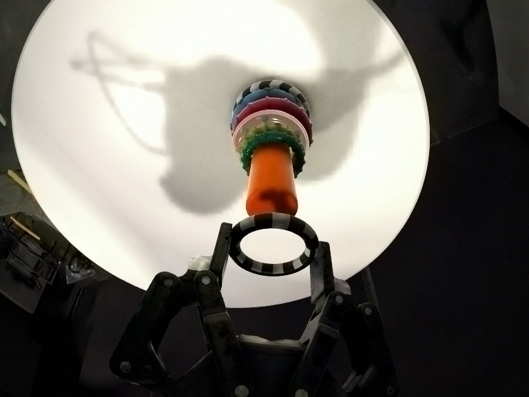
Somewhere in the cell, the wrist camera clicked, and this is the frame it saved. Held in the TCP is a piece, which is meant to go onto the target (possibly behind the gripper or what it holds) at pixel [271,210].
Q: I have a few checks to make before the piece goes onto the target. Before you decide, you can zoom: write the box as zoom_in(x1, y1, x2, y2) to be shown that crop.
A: zoom_in(200, 140, 350, 290)
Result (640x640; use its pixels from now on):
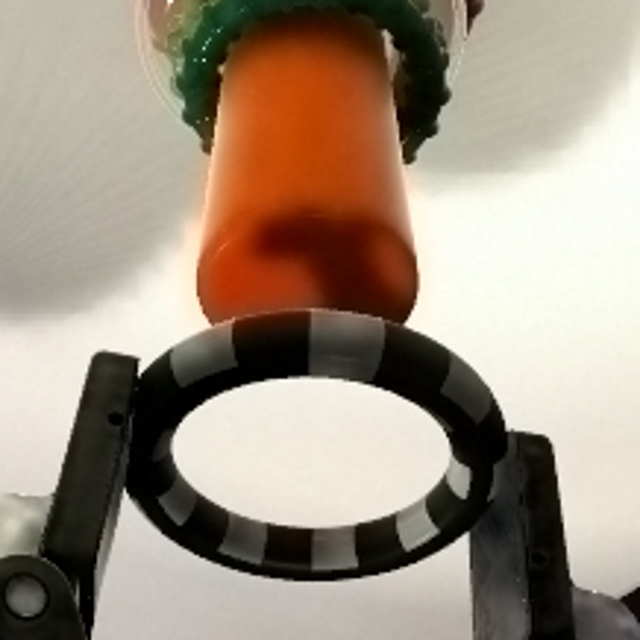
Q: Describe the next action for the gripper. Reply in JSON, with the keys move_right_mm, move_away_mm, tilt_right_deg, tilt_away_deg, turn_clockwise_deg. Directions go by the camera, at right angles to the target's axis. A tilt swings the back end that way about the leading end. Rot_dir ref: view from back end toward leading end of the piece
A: {"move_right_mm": -0.6, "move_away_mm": 1.9, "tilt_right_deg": 1, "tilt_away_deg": 1, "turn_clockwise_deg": 0}
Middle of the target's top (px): (307, 299)
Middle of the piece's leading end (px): (311, 437)
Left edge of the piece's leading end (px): (128, 433)
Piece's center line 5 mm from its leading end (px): (310, 462)
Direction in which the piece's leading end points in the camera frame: [0.04, -0.64, 0.76]
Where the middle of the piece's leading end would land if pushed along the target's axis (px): (310, 291)
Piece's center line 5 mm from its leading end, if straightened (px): (311, 463)
